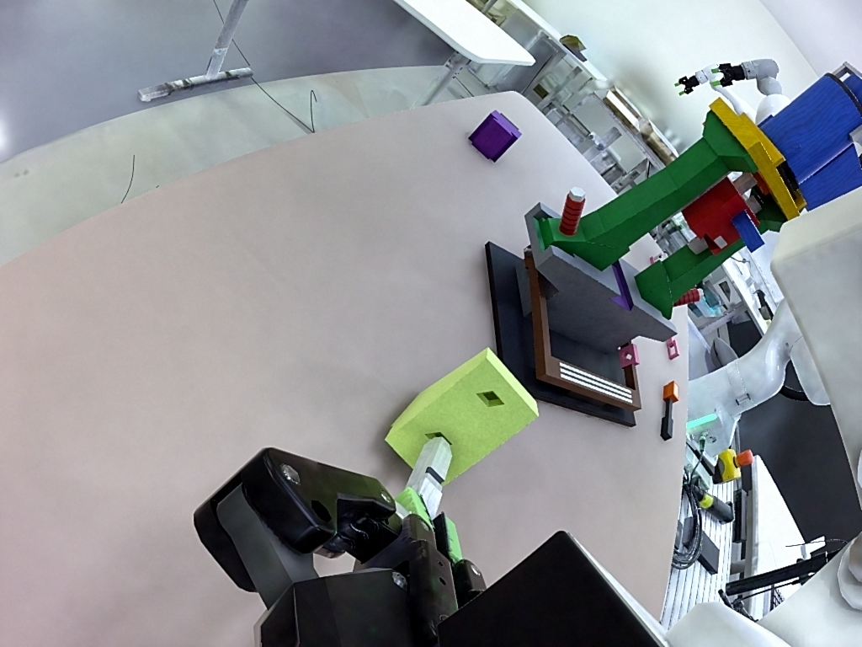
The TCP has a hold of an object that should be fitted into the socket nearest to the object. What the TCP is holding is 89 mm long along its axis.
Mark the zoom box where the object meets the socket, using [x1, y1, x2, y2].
[380, 410, 480, 510]
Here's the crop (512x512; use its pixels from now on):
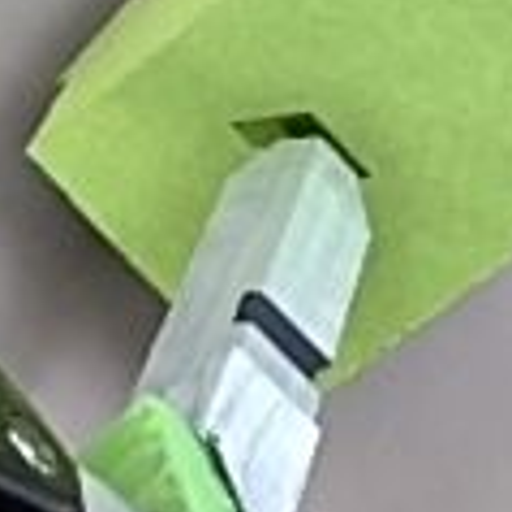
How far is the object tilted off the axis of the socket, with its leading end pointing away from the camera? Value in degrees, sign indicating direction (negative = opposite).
-3
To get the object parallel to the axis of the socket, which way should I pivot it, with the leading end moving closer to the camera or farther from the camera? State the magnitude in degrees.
3° farther
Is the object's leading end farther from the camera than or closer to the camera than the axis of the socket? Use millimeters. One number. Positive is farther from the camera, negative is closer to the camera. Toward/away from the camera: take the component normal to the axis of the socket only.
-3
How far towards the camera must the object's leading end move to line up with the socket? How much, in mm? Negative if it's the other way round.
-3
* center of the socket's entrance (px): (300, 149)
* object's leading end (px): (317, 157)
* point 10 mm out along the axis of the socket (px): (287, 187)
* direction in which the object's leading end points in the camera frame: [0.19, -0.22, 0.96]
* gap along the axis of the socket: 6 mm
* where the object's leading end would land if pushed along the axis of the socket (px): (324, 136)
